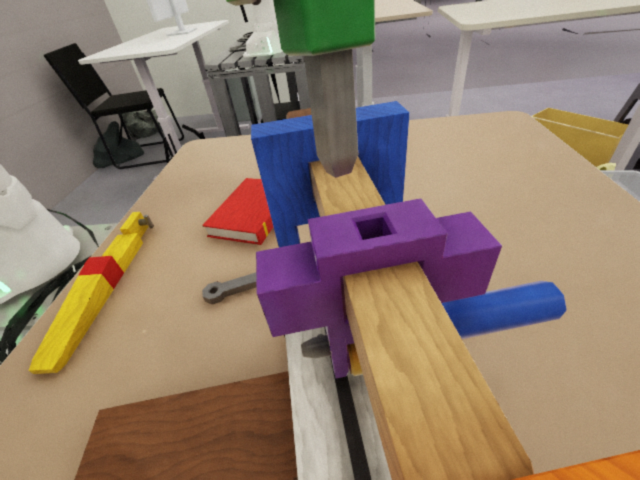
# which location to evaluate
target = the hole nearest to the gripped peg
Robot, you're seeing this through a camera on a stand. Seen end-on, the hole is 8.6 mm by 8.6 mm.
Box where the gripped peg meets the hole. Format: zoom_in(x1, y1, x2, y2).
zoom_in(220, 50, 460, 290)
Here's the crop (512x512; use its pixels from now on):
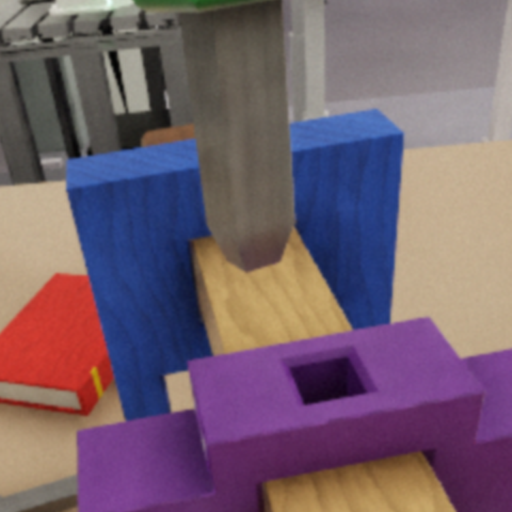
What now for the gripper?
Tilt the gripped peg's back end 7° towards the camera, pivoting on its leading end. Turn it 19° clockwise, as seen from its back end. Move the gripped peg 9 mm right and 3 mm towards the camera. Then push it straight in.
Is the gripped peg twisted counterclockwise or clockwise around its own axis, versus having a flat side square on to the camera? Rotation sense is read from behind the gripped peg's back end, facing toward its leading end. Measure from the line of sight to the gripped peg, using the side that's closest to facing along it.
Counterclockwise
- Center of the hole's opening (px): (327, 374)
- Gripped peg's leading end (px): (253, 262)
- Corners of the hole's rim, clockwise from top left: (284, 360), (350, 348), (372, 389), (302, 402)
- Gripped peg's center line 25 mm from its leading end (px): (232, 35)
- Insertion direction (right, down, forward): [0.11, 0.75, 0.65]
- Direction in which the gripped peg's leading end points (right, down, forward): [0.12, 0.83, 0.55]
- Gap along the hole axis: 16 mm
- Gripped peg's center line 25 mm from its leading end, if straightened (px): (236, 40)
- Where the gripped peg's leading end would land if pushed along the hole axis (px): (261, 365)
